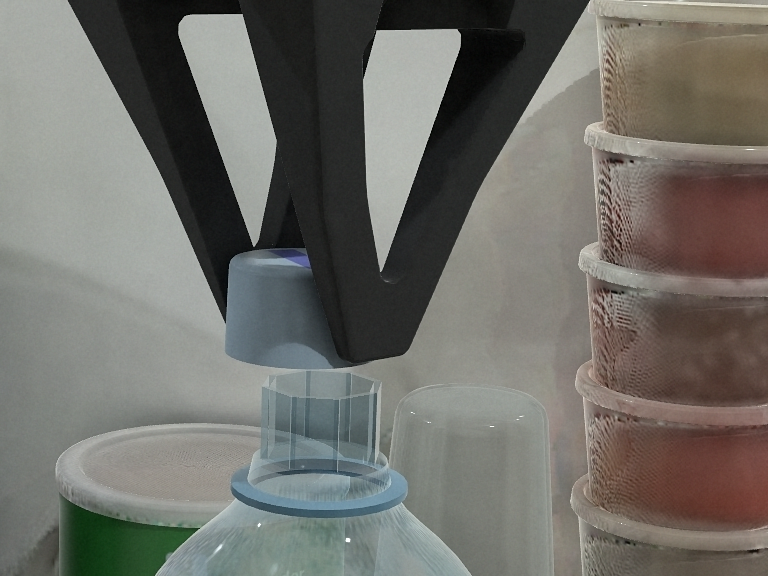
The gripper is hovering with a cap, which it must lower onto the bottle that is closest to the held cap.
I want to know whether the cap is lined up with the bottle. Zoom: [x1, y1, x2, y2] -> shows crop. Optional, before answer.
[160, 190, 440, 470]
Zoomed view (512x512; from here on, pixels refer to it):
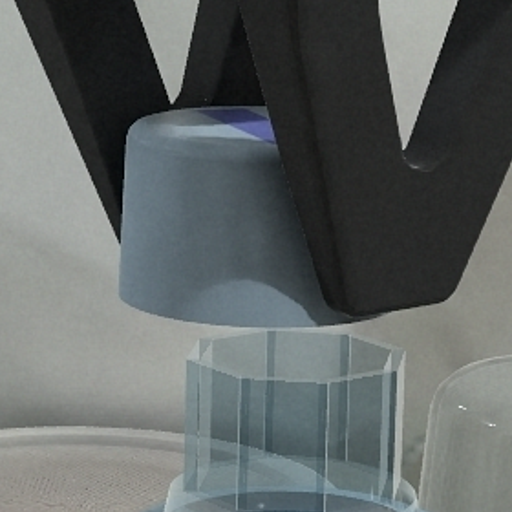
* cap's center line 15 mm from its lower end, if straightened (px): (264, 150)
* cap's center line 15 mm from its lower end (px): (264, 149)
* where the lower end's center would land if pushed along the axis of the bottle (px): (258, 348)
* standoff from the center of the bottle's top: 5.4 mm
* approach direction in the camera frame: [-0.03, 0.98, 0.20]
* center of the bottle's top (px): (296, 354)
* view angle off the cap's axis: 78 deg
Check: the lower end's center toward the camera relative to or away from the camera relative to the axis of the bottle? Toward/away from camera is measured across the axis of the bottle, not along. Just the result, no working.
away
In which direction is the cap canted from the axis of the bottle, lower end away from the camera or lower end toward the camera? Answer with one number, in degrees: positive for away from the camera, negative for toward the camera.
-1
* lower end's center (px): (260, 296)
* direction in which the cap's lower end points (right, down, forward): [-0.04, 0.98, 0.18]
